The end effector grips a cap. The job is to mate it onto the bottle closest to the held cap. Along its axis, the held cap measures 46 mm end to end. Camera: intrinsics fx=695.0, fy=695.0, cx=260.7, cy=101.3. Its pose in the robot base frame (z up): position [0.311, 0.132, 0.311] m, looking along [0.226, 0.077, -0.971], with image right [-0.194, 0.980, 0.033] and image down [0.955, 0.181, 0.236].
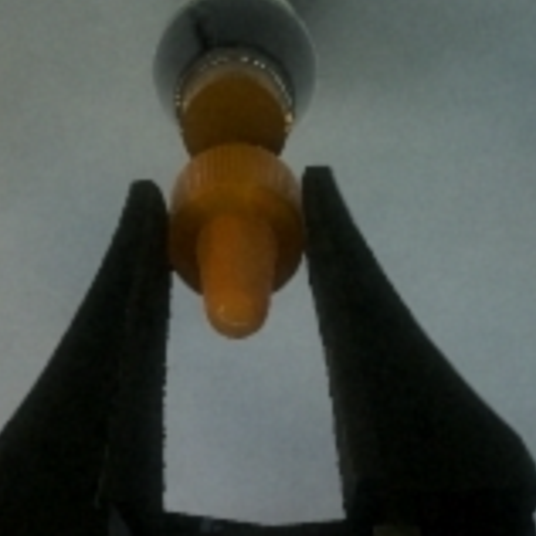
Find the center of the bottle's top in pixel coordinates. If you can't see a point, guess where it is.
(234, 130)
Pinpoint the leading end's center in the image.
(236, 203)
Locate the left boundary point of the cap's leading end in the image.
(170, 203)
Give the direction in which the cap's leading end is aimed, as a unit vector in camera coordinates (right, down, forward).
[-0.04, -0.32, 0.95]
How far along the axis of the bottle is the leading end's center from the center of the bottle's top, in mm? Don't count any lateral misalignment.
Unclear at this size: roughly 0 to 9 mm. A closer look would help.
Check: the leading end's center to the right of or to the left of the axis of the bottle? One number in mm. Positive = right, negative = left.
0.6
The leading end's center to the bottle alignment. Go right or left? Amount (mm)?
left, 0.6 mm
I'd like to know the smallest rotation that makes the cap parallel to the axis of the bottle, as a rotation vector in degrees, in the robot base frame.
[1, -5, 0]
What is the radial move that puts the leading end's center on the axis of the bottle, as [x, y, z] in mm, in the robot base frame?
[-16.6, -3.6, 0.0]
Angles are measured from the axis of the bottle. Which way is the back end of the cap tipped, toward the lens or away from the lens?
Away from the lens
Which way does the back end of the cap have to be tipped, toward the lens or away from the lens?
Toward the lens
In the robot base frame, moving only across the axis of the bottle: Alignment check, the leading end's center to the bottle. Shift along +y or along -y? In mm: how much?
-y, 3.6 mm
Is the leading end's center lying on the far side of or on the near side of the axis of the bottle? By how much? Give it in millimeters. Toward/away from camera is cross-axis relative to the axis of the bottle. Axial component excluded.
far side, 16.9 mm
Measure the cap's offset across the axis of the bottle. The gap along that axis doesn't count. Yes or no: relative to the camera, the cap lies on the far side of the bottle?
Yes
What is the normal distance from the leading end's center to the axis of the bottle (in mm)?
17.0 mm
